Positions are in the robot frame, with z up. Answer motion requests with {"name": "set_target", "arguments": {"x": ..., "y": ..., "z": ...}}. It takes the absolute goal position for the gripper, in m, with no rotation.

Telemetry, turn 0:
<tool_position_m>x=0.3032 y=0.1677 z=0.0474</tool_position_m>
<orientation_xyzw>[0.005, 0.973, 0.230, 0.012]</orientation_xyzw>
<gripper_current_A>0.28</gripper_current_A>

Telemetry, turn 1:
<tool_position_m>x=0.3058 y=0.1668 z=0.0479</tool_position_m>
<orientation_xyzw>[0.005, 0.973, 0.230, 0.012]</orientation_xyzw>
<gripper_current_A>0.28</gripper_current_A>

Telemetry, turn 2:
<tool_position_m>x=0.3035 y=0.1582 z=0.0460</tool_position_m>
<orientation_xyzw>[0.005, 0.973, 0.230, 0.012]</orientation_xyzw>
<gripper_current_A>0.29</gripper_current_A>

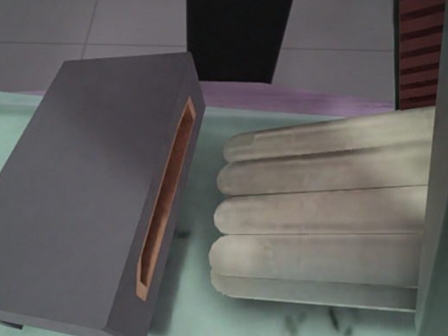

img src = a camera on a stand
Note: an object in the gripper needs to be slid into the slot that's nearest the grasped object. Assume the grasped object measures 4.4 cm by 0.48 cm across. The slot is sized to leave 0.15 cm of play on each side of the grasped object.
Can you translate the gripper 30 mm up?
{"name": "set_target", "arguments": {"x": 0.3035, "y": 0.1582, "z": 0.0760}}

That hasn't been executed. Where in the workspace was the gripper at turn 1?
x=0.3058 y=0.1668 z=0.0479
